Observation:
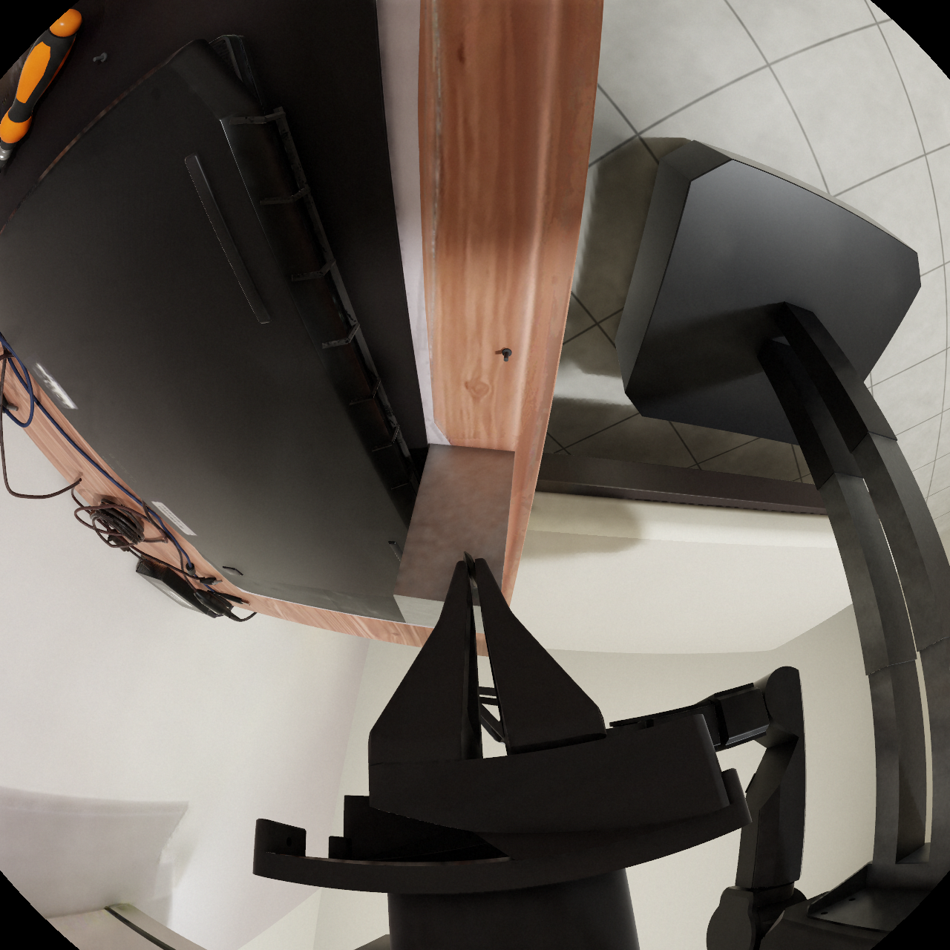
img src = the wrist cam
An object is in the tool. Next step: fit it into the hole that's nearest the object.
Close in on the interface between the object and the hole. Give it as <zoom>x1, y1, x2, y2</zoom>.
<zoom>420, 540, 520, 640</zoom>
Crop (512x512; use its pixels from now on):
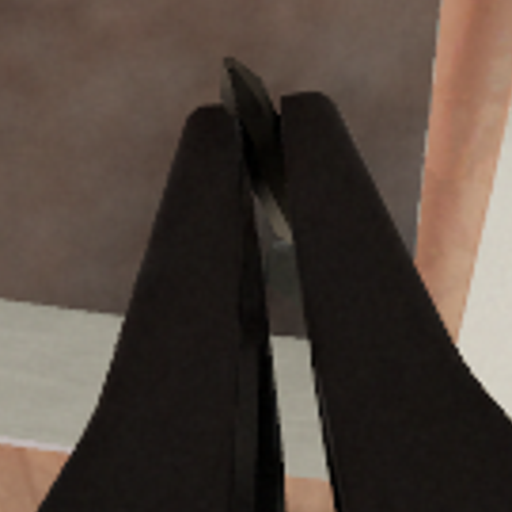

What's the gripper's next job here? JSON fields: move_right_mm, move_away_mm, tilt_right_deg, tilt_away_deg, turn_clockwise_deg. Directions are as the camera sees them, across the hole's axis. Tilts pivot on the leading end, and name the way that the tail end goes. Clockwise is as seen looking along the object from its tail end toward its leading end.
{"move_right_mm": -0.1, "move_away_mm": 3.5, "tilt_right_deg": 10, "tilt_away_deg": 2, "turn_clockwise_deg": 0}
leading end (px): (304, 222)
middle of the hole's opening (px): (301, 267)
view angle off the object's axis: 24 deg
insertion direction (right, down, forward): [0.00, 0.61, 0.79]
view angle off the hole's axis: 22 deg
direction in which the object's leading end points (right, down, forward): [0.18, 0.58, 0.79]
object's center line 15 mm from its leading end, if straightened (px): (306, 136)
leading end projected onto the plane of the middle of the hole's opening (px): (301, 307)
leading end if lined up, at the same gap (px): (303, 179)
